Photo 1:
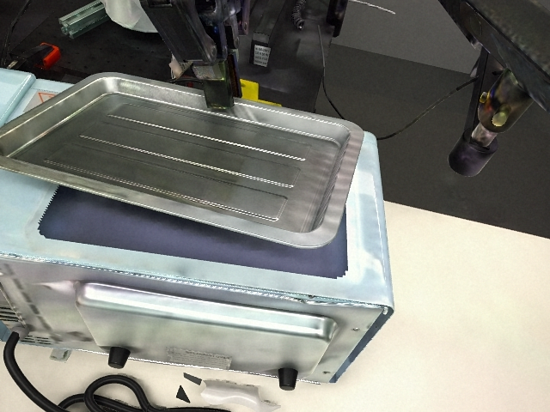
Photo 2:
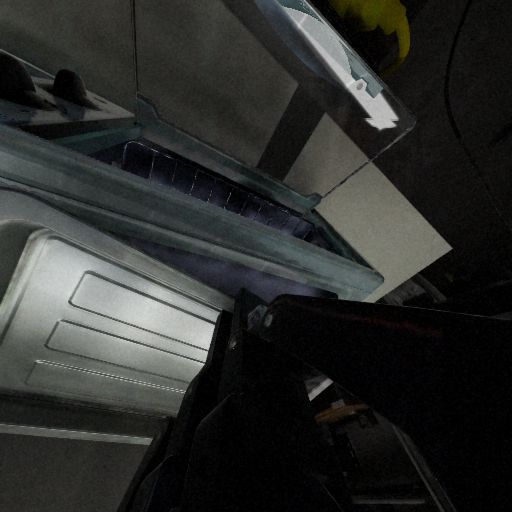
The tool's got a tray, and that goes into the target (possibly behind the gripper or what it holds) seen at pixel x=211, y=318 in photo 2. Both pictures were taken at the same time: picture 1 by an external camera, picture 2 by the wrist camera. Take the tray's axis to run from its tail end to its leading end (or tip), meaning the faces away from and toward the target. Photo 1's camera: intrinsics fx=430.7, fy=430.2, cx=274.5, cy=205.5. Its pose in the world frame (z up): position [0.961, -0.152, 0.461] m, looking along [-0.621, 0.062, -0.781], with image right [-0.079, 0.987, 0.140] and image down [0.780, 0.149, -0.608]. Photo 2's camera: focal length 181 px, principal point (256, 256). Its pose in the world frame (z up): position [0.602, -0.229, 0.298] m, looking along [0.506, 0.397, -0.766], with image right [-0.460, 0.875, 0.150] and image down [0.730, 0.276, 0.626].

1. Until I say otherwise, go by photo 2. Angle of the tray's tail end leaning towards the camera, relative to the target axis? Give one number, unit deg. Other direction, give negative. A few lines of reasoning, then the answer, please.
If it were straight, the tray would be seen about 69° from end-on
It's seen about 55° from end-on
Its tail end leans 69 - 55 = 14° nearer to the camera, so its leading end points further from the camera
=> 14

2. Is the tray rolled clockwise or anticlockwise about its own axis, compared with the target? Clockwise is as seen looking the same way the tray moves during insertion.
Clockwise
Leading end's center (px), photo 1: (187, 152)
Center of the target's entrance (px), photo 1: (210, 186)
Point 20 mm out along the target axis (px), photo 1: (211, 169)
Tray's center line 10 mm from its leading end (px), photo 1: (186, 140)
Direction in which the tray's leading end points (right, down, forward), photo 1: [-0.08, 0.78, 0.62]
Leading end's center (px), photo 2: (184, 366)
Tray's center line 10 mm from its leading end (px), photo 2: (181, 381)
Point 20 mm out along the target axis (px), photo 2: (210, 339)
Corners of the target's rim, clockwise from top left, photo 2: (42, 208), (344, 294), (272, 357), (63, 344)
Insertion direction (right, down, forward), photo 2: [-0.15, -0.63, 0.77]
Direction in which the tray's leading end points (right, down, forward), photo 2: [-0.19, -0.42, 0.89]
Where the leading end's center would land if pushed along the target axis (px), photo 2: (190, 318)
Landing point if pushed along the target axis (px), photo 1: (188, 188)

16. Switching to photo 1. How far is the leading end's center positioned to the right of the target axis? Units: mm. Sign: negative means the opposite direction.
-17.4
